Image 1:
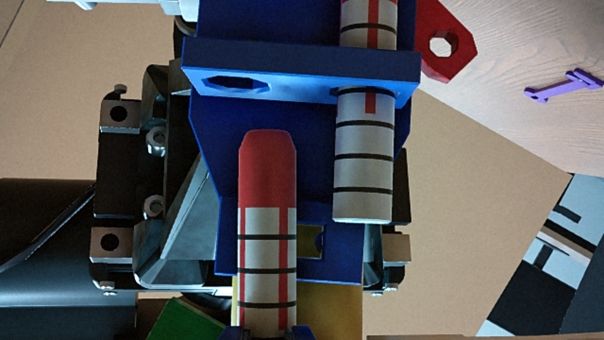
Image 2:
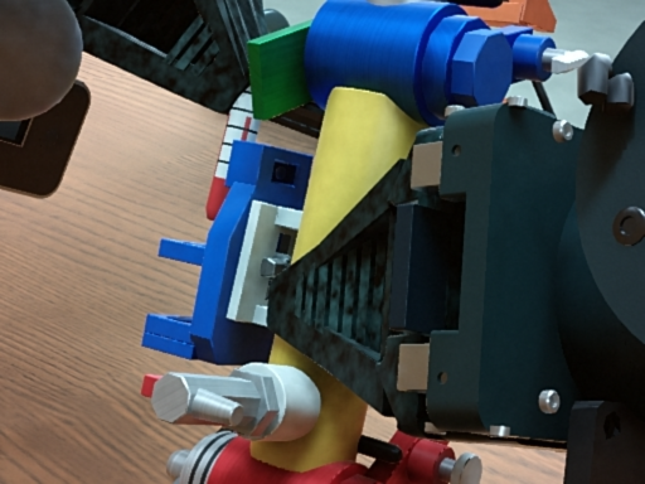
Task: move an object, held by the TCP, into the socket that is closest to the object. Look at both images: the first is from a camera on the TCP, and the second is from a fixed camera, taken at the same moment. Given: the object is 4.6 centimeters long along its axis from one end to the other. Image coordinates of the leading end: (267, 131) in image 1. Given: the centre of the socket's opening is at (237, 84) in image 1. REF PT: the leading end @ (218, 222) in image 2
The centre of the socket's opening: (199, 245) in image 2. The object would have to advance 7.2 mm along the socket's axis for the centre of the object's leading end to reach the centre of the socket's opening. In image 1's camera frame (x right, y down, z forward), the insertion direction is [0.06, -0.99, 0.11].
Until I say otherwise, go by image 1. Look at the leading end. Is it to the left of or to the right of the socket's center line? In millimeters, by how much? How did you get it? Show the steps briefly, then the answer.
Leading end at (267, 131), socket at (237, 84)
Gap along the axis ≈ 7.2 mm
Pushed straight in, it lands at (270, 87)
Its miss has a component of 33.4 px to the right
Scale that way ≈ 6.35 px/mm
Offset = 33.4 / 6.35 = 5.3 mm
=> right, 5.3 mm
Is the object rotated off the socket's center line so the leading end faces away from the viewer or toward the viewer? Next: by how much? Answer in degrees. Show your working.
Leading end at (267, 131)
30 mm back along its center line: (266, 326)
If it were straight, that would be at (255, 326)
The difference has a component of 0.4 px away from the viewer
At about 0.91 px/mm, that's 0.4 / 0.91 = 0.4 mm
Its rear end leans asin(0.4 / 30) = 1° that way, so its leading end points toward the viewer
=> toward, 1°
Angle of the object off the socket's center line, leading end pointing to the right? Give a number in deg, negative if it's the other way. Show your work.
Leading end at (267, 131)
30 mm back along its center line: (266, 326)
If it were straight, that would be at (255, 326)
The difference has a component of 10.9 px to the right
At about 6.55 px/mm, that's 10.9 / 6.55 = 1.7 mm
Its rear end leans asin(1.7 / 30) = 3° that way, so its leading end points to the left
=> -3
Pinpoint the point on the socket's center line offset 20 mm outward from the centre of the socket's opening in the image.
(228, 211)
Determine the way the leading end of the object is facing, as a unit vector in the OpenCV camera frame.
[0.00, -1.00, 0.09]
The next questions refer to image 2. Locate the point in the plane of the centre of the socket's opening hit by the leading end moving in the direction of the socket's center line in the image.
(213, 247)
